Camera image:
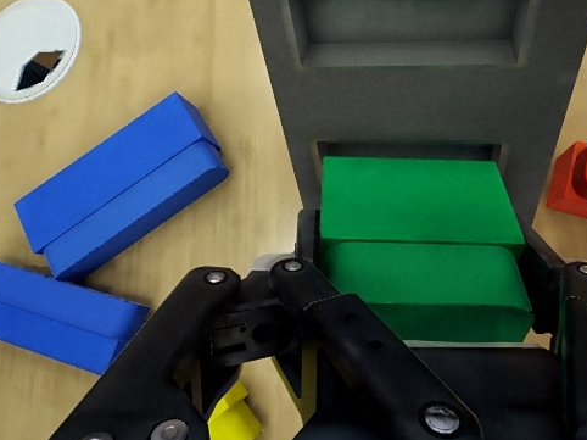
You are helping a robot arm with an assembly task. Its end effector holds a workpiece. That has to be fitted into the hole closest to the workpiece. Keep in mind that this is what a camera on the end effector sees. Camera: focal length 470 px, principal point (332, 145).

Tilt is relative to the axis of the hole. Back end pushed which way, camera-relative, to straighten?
Away from the camera.
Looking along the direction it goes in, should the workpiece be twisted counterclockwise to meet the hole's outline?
Yes.
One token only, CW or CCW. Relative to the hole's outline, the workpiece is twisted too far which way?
CW
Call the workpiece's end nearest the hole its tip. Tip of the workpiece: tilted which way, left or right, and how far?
7.5° to the left
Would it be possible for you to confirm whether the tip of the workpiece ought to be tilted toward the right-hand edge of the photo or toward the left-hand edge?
It ought to be tilted toward the right-hand edge.
